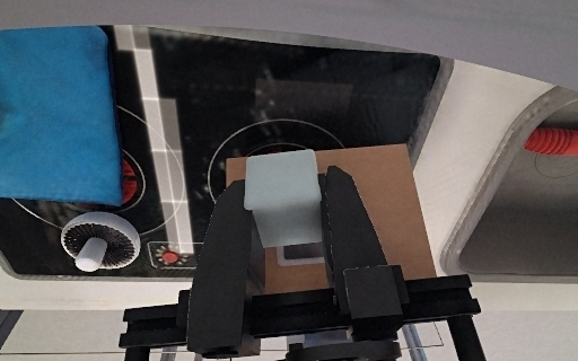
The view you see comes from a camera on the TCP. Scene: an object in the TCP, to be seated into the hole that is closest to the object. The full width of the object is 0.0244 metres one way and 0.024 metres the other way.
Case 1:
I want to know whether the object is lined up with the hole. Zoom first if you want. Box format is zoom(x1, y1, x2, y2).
zoom(210, 150, 380, 320)
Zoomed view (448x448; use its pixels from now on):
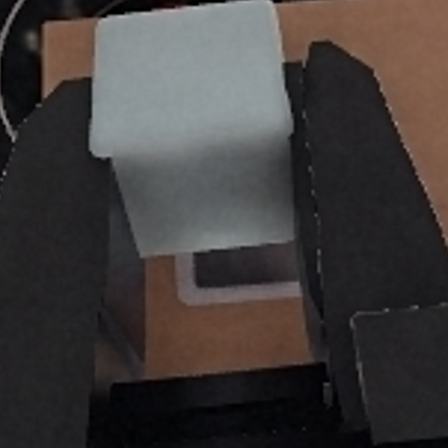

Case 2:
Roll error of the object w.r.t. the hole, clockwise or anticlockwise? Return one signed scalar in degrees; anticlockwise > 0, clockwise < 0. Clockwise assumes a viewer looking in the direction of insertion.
0

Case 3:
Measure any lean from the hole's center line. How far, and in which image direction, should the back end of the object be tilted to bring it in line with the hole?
5° to the right

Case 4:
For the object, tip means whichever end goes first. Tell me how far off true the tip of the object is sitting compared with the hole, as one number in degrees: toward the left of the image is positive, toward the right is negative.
-5°

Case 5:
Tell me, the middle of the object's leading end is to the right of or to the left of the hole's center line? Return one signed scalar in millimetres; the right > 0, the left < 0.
-9

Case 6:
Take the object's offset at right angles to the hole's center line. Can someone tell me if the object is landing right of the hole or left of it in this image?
It's landing left of it.

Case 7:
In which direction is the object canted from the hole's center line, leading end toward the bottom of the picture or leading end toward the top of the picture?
down

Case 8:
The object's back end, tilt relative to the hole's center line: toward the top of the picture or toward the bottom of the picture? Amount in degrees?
21° up

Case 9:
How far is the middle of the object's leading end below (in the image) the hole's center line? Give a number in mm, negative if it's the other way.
4

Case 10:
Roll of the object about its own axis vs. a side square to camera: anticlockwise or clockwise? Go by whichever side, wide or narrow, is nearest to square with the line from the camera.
clockwise
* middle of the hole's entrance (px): [267, 203]
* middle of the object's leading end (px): [208, 183]
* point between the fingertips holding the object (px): [195, 97]
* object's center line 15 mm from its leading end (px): [195, 114]
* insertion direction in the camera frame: [0.04, 0.38, 0.92]
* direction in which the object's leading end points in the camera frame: [0.12, 0.69, 0.72]
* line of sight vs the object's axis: 38°
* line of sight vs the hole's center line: 15°

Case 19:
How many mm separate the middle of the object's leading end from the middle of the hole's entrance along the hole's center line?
Can't tell exactly from nearly end-on: probably 22 to 39 mm. A look from the side would settle it.
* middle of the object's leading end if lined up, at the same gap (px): [271, 154]
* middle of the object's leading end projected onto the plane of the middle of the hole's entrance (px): [214, 228]
